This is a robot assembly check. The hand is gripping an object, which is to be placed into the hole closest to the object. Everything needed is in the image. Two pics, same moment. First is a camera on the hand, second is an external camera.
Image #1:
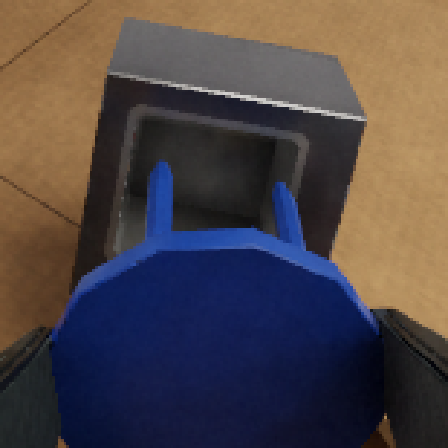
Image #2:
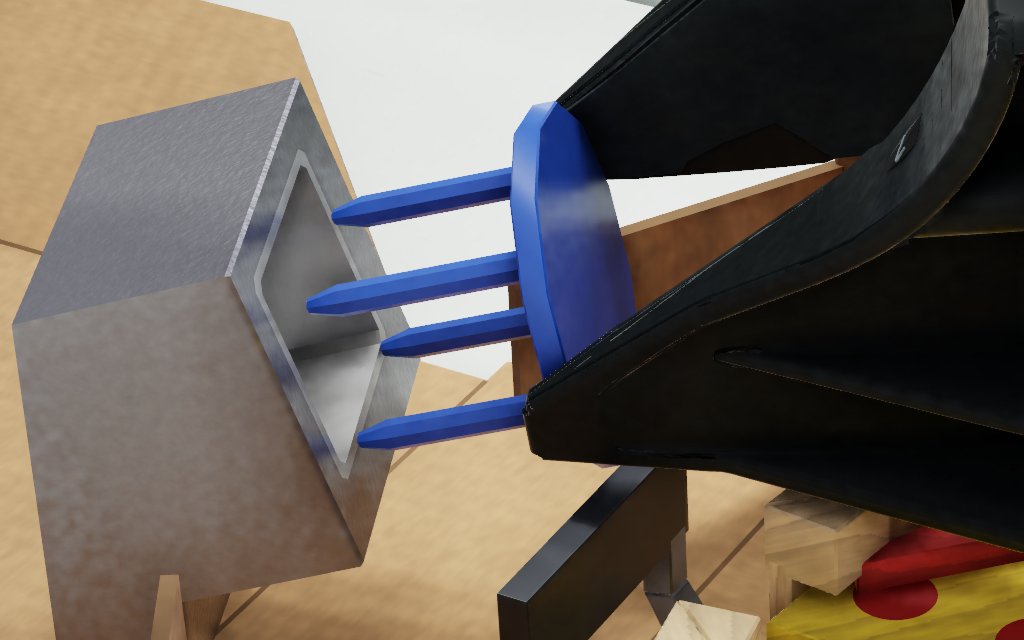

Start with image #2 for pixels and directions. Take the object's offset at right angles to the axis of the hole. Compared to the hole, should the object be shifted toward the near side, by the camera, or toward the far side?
Toward the near side, 3.8 mm.
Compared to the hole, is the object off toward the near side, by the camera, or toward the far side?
Toward the far side, 3.8 mm.
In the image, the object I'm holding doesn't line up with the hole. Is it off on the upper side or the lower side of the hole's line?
lower
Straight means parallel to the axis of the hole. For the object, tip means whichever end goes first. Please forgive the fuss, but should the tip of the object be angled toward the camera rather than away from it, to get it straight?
No
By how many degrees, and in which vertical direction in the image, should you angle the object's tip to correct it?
1.8° down
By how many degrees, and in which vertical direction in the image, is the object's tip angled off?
1.8° up
